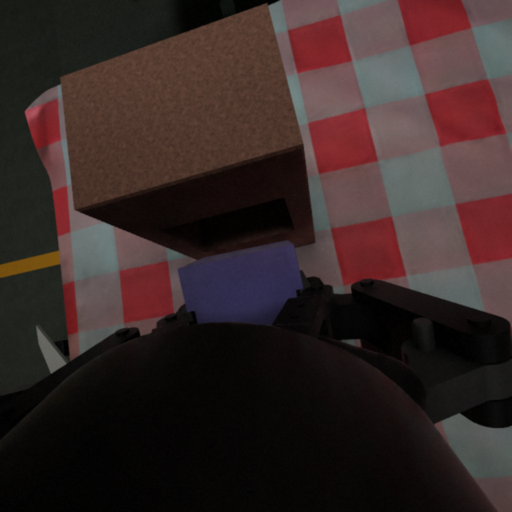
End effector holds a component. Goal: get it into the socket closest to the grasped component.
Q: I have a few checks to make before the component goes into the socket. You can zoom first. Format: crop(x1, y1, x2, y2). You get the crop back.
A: crop(110, 120, 330, 340)
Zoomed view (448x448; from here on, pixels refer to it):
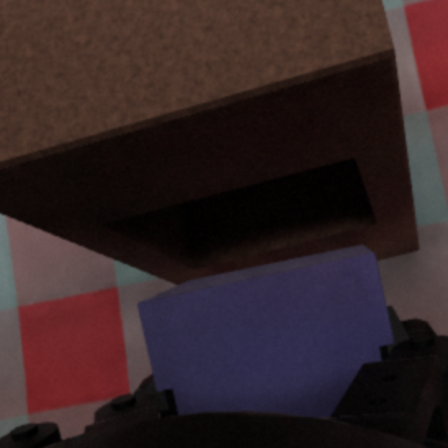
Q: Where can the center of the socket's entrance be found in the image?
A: [258, 224]
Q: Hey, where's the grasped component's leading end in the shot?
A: [266, 267]
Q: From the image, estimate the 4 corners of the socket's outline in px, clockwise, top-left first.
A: [101, 224], [354, 157], [378, 223], [193, 269]
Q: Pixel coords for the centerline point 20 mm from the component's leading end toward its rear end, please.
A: [283, 347]
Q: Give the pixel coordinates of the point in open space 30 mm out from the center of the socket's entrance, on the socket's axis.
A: [283, 346]
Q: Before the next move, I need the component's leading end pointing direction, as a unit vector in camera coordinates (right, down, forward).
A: [-0.21, -0.98, -0.06]
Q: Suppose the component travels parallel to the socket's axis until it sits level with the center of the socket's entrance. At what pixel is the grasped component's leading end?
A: [258, 228]
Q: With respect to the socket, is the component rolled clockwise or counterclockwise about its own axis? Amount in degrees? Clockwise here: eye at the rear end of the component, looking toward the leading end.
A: 5 deg clockwise
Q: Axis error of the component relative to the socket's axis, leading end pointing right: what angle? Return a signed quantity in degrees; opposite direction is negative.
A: -1
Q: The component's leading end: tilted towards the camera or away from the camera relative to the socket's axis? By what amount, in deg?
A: 15 deg towards
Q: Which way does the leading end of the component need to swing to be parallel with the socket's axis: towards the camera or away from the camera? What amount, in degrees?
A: 15 deg away
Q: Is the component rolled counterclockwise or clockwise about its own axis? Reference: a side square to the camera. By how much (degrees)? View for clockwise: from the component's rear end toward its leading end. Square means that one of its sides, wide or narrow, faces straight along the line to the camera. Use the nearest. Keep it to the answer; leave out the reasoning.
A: 6 deg counterclockwise
